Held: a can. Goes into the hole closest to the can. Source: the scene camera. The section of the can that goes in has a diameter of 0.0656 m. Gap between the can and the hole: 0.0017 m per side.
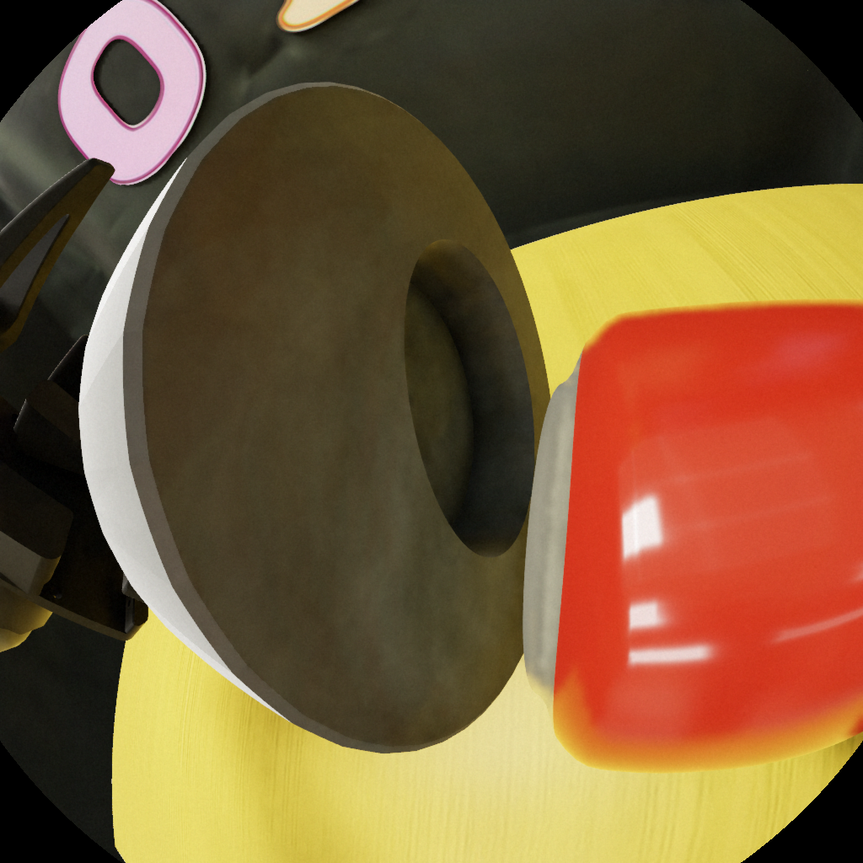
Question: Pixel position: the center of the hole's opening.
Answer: (493, 394)

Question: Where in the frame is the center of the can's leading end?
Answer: (567, 539)

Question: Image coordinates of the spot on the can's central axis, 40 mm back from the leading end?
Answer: (807, 533)

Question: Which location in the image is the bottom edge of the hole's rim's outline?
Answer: (505, 551)

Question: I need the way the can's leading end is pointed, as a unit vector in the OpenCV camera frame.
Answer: [-0.85, 0.05, 0.53]

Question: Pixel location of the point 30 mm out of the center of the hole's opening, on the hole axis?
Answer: (632, 373)

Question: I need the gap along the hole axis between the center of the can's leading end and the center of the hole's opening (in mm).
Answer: 16.7 mm

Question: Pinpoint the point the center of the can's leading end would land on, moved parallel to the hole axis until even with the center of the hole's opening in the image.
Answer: (471, 539)

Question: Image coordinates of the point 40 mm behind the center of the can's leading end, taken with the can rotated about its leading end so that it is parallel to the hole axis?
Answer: (804, 515)

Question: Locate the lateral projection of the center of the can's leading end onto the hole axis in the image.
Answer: (568, 382)

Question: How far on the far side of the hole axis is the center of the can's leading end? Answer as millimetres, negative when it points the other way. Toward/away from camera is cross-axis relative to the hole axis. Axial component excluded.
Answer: -17.6

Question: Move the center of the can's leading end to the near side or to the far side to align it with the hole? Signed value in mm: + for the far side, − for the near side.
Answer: +17.6

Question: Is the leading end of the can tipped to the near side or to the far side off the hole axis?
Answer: Far side

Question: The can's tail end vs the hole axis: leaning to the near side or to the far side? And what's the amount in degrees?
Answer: Near side, 2°

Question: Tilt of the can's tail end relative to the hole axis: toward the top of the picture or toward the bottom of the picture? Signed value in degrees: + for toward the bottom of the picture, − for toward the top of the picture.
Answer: +4

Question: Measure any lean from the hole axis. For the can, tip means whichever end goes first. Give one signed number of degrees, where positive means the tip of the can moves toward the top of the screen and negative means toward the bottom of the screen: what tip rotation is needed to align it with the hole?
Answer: -4
